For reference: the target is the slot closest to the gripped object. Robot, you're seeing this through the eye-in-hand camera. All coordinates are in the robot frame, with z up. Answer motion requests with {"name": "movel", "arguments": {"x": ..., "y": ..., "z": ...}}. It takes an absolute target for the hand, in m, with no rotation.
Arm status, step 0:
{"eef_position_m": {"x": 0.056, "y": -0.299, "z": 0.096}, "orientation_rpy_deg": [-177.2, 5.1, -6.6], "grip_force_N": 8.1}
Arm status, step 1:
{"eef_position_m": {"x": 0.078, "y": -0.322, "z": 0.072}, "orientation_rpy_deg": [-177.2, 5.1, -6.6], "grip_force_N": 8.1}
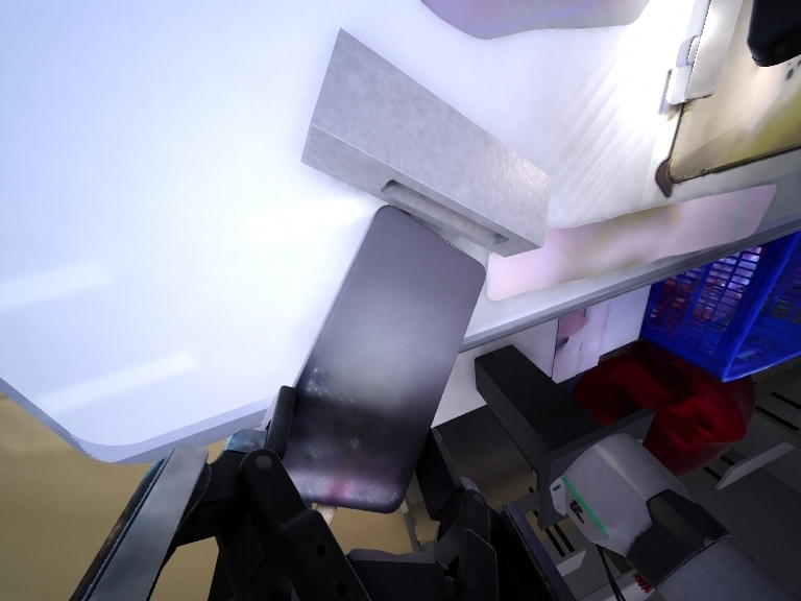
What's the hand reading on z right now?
0.072 m
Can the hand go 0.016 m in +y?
{"name": "movel", "arguments": {"x": 0.078, "y": -0.306, "z": 0.072}}
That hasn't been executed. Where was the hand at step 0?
{"x": 0.056, "y": -0.299, "z": 0.096}
